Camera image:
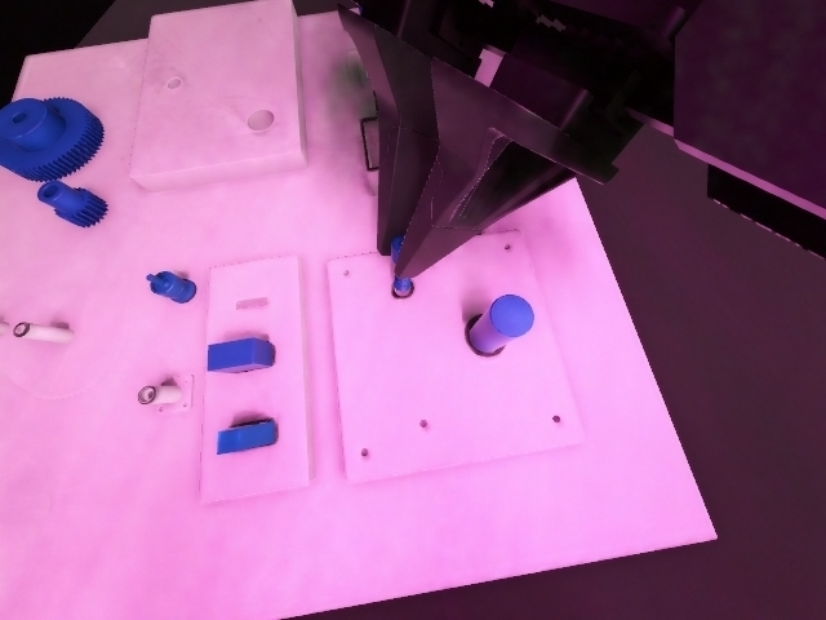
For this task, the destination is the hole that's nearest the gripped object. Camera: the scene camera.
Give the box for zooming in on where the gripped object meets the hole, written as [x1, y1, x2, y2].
[340, 240, 470, 370]
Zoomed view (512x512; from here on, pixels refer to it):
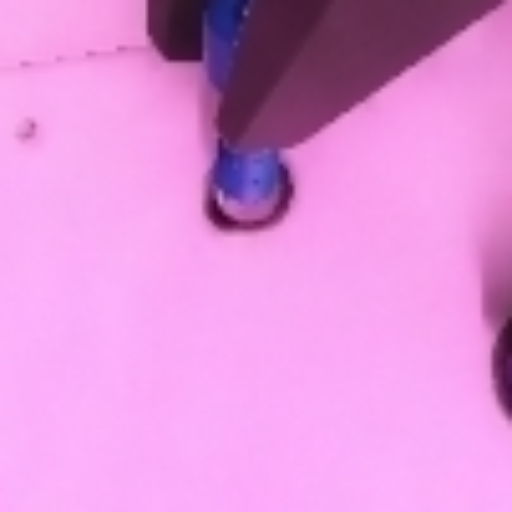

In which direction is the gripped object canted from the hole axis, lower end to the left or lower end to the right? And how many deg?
Unclear from this view: somewhere between 17.0° left and 18.0° right. A closer look or another angle would help.

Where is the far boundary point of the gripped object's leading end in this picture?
(239, 158)

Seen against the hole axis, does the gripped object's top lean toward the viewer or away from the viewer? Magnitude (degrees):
Unclear from this view: somewhere between 3.0° away and 40.0° away. A closer look or another angle would help.

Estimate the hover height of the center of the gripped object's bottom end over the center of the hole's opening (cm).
0.51

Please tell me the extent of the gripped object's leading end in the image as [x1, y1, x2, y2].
[214, 158, 276, 206]

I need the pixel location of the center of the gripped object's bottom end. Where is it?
(245, 181)

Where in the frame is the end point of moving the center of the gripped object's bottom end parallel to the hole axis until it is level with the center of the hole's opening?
(248, 195)

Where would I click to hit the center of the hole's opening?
(248, 190)

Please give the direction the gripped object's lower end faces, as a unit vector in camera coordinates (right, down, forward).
[-0.10, 0.58, 0.81]

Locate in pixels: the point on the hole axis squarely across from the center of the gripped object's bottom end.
(246, 176)
